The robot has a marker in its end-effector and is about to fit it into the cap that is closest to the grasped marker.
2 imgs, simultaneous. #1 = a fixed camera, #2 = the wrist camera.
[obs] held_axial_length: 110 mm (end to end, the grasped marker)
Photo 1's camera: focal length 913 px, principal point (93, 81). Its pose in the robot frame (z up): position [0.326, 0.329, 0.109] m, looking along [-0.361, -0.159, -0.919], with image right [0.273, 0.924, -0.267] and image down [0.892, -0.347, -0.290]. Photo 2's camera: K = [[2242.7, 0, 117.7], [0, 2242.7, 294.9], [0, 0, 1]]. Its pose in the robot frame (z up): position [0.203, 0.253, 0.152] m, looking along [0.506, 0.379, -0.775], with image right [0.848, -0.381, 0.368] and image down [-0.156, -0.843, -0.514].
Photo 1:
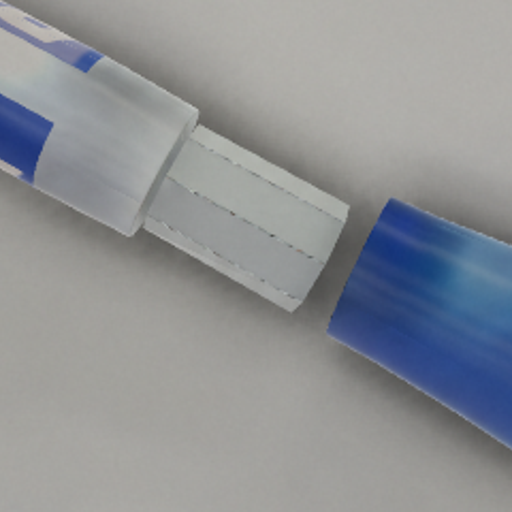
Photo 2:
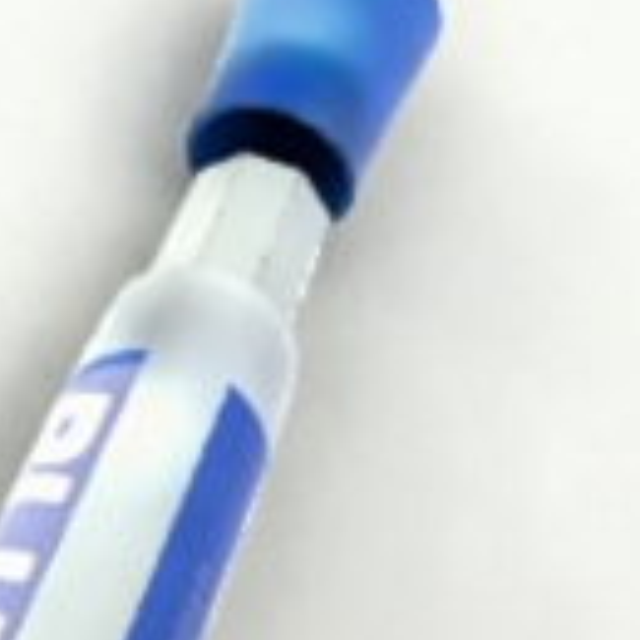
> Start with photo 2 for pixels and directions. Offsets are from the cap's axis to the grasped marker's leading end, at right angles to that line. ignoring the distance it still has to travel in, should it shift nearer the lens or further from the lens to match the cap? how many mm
nearer the lens, 2.0 mm
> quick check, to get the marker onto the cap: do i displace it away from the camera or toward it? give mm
toward the camera, 2.0 mm
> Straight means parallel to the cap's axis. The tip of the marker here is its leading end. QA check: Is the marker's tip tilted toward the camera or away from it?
The tip is tilted 11° away from the camera.
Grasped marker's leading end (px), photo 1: (320, 259)
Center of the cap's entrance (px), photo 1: (359, 265)
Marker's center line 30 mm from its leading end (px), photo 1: (78, 125)
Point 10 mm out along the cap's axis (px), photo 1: (270, 221)
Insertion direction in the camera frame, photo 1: [0.84, 0.40, -0.37]
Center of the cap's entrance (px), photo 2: (269, 169)
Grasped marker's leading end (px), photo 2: (257, 216)
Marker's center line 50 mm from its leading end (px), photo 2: (86, 608)
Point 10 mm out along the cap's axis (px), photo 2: (234, 247)
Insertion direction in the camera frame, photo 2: [0.35, -0.70, 0.62]
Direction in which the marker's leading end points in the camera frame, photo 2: [0.29, -0.58, 0.76]
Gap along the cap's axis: 3.9 mm
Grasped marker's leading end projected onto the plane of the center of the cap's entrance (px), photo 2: (271, 186)
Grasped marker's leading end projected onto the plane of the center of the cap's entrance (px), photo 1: (354, 276)
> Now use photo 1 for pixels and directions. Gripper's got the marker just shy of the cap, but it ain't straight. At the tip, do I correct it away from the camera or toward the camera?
Toward
